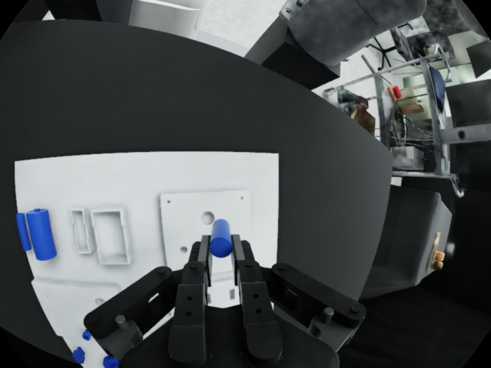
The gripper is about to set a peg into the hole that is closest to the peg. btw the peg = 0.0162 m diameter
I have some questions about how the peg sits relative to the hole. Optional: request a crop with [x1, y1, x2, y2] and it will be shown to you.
[180, 180, 280, 280]
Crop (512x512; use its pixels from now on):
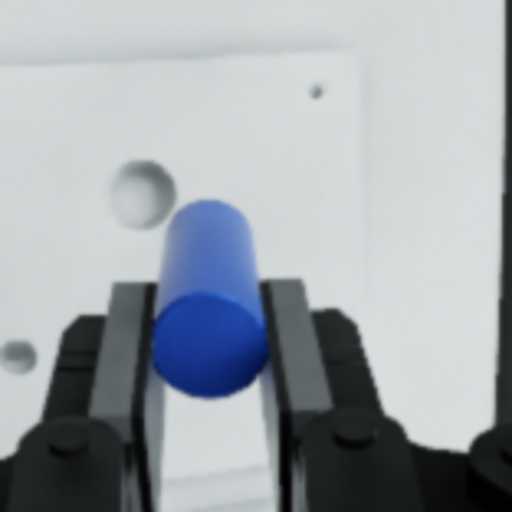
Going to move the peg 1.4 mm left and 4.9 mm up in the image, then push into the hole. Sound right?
Not yet. That move goes the wrong way. Swing the peg's tail end 15° right, pivoting on its leading end. Shift the peg 1.4 mm left and 4.9 mm down in the image. Then push it straight in.
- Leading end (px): [208, 241]
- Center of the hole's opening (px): [140, 196]
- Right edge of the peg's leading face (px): [253, 240]
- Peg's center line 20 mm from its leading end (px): [208, 277]
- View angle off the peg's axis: 17°
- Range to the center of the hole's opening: 23.9 cm
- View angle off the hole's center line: 18°
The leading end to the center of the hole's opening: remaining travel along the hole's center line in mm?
Can't tell exactly at this size: probably 53 to 78 mm. A closer look would help.
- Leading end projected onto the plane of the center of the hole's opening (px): [145, 175]
